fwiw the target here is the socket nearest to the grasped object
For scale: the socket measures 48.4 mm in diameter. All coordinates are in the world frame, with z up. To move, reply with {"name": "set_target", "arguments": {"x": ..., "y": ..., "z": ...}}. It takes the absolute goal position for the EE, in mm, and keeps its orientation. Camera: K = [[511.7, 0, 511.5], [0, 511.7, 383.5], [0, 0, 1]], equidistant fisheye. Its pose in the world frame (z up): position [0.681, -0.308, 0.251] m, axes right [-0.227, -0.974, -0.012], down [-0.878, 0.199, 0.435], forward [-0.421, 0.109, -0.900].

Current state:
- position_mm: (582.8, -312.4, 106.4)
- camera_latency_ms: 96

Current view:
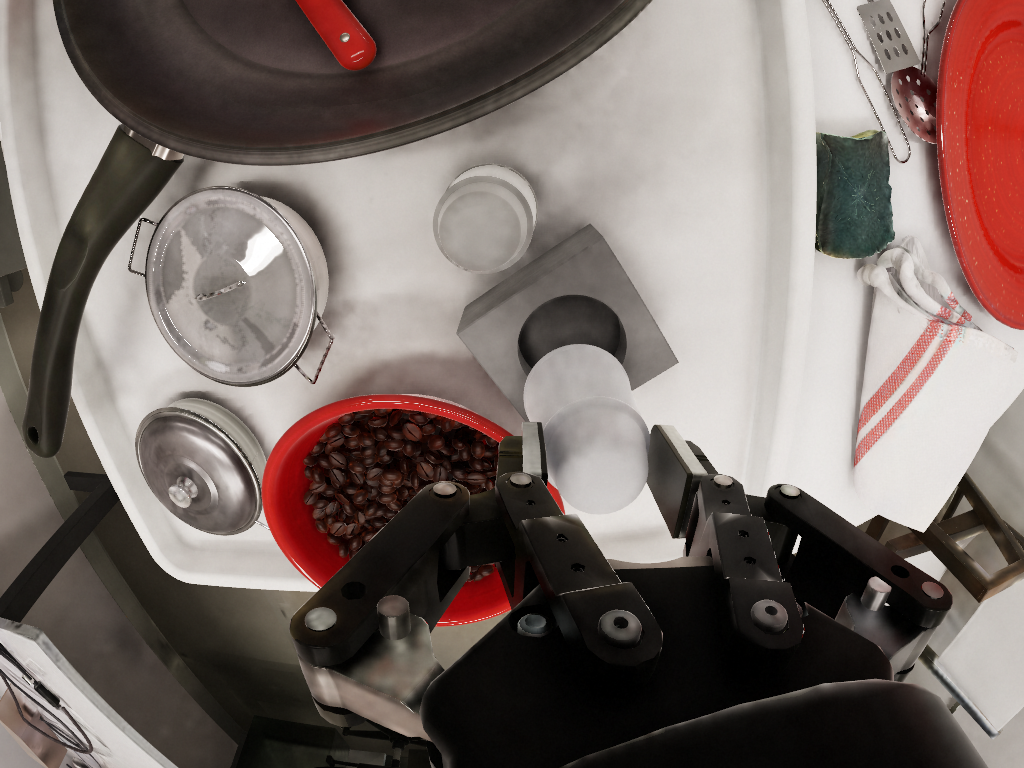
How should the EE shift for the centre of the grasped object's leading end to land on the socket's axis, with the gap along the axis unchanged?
{"name": "set_target", "arguments": {"x": 599.0, "y": -314.7, "z": 106.4}}

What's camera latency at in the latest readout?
96 ms
